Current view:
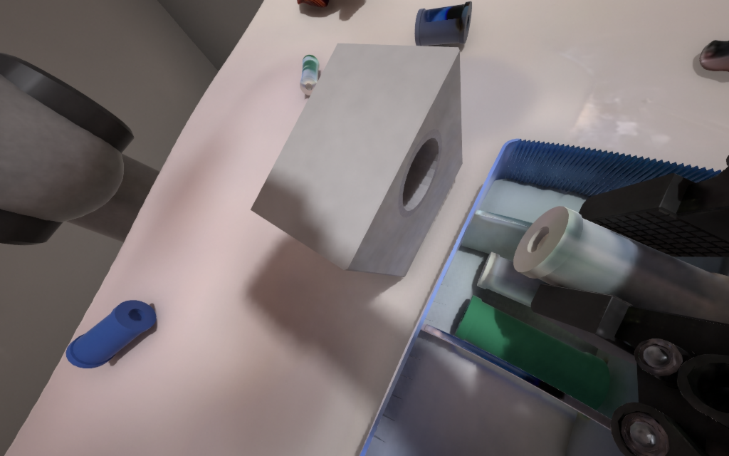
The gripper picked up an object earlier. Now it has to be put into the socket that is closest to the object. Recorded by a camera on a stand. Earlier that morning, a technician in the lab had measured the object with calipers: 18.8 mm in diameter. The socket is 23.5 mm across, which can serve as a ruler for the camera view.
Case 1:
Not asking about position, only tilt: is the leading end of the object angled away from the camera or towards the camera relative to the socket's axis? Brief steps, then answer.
If it were straight, the object would be seen about 98° from end-on
It's seen about 111° from end-on
Its back end leans 111 - 98 = 13° away from the camera, so its leading end points towards the camera
Answer: Towards

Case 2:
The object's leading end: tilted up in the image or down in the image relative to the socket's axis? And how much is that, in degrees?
6° up

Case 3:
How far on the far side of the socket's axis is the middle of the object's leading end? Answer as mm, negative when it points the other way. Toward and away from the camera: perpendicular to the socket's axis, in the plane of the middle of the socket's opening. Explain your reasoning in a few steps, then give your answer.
Leading end at [537, 239], socket at [421, 176]
Gap along the axis ≈ 35.2 mm
Pushed straight in, it lands at [413, 193]
Its miss has a component of 0.9 px towards the camera
Scale that way ≈ 1.03 px/mm
Offset = 0.9 / 1.03 = 0.9 mm
Answer: -0.9

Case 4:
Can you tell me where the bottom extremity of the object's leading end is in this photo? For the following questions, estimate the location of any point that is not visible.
[515, 270]

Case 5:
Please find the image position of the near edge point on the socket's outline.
[408, 170]

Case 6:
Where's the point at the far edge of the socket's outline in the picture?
[431, 181]

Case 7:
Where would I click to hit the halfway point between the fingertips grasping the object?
[596, 270]

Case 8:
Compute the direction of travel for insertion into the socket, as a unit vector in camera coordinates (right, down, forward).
[-0.79, -0.40, 0.46]

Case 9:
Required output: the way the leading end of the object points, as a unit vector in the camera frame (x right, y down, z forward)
[-0.85, -0.47, 0.23]

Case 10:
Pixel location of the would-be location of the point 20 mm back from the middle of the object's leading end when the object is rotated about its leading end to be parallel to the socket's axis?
[644, 279]

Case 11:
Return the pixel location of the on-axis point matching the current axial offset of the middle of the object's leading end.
[549, 218]

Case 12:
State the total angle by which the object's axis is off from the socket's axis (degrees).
14
